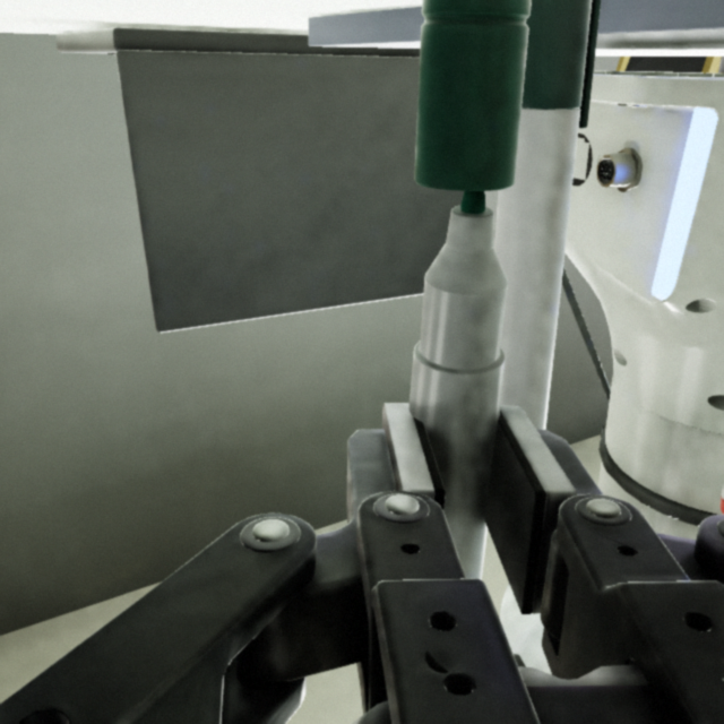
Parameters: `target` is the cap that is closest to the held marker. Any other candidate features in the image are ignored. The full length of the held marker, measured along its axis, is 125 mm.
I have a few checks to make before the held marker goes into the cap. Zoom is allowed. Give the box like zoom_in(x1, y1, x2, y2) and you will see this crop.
zoom_in(360, 130, 600, 370)
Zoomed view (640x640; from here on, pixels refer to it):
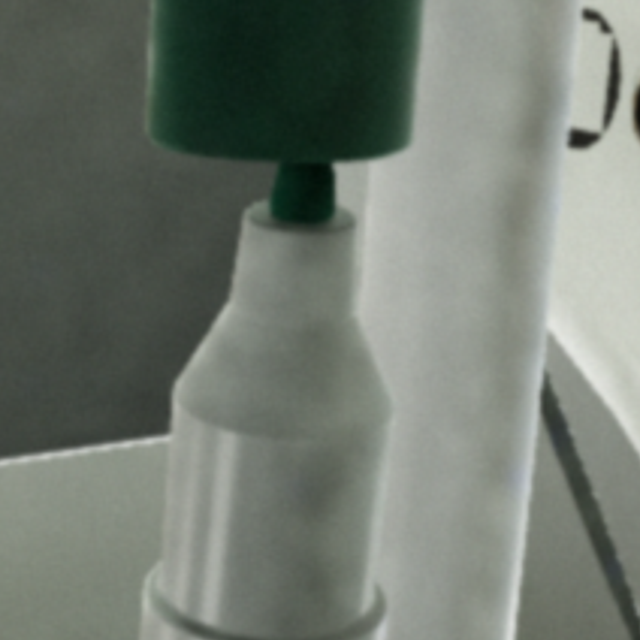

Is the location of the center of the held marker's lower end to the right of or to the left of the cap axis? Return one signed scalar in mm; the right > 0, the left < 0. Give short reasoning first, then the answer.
Leading end at (307, 149), cap at (278, 141)
Gap along the axis ≈ 0.5 mm
Pushed straight in, it lands at (307, 141)
Its miss has a component of 29.9 px to the right
Scale that way ≈ 16.67 px/mm
Offset = 29.9 / 16.67 = 1.8 mm
Answer: 1.8

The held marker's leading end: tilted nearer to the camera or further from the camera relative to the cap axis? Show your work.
Leading end at (307, 149)
30 mm back along its center line: (268, 590)
If it were straight, that would be at (282, 613)
The difference has a component of 18.9 px further from the camera
At about 5.17 px/mm, that's 18.9 / 5.17 = 3.7 mm
Its rear end leans asin(3.7 / 30) = 7° that way, so its leading end points nearer to the camera
Answer: nearer

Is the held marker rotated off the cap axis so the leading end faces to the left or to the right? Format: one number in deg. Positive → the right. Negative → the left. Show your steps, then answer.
Leading end at (307, 149)
30 mm back along its center line: (268, 590)
If it were straight, that would be at (282, 613)
The difference has a component of 14.8 px to the left
At about 15.2 px/mm, that's 14.8 / 15.2 = 1.0 mm
Its rear end leans asin(1.0 / 30) = 2° that way, so its leading end points to the right
Answer: 2
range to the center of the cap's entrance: 13.4 cm
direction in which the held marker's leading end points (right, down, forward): [0.02, -0.88, -0.47]
